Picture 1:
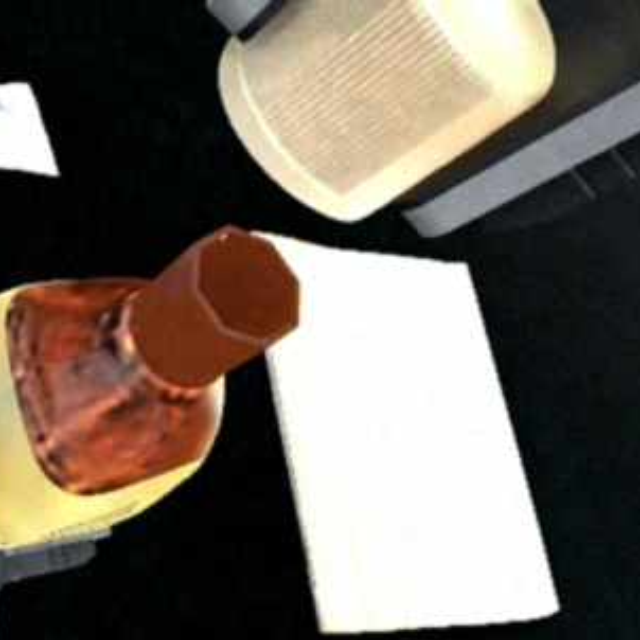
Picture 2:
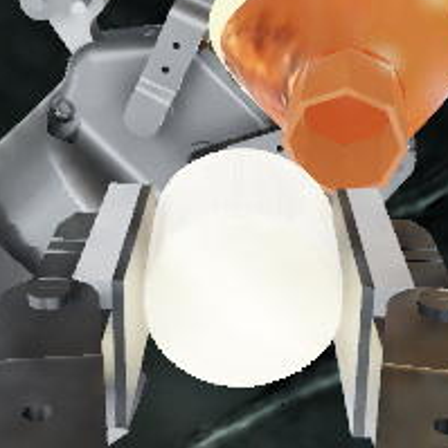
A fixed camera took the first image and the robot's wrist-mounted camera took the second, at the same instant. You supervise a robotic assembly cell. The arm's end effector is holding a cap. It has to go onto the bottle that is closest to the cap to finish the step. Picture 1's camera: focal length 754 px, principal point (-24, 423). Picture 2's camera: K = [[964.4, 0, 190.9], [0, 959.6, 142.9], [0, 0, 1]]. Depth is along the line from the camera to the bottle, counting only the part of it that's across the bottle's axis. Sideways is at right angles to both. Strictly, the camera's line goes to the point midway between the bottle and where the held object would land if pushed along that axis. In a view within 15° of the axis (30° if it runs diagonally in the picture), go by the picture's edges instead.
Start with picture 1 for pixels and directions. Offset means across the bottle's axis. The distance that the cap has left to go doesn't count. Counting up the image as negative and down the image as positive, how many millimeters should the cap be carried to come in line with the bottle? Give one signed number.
+14.6 mm

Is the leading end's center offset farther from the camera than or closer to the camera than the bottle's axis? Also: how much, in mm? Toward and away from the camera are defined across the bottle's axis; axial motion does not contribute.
closer, 6.1 mm

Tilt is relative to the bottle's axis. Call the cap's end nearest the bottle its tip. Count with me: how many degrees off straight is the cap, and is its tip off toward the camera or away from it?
7.4 degrees, toward the camera.

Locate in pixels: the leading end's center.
(298, 126)

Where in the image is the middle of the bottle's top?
(247, 285)

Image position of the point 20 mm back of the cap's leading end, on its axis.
(434, 21)

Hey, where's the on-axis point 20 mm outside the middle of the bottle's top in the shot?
(328, 227)

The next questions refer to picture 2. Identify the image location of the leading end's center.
(244, 230)

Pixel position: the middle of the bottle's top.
(344, 145)

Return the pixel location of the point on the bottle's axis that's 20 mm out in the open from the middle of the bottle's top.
(340, 195)

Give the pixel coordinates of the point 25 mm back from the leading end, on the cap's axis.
(243, 305)

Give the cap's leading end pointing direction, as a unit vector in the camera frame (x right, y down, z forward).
[0.06, -0.36, 0.93]

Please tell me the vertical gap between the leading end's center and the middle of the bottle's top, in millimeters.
31.1 mm

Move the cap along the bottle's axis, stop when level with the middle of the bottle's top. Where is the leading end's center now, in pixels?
(263, 148)

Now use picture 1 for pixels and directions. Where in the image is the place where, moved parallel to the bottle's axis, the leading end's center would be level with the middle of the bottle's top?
(176, 239)
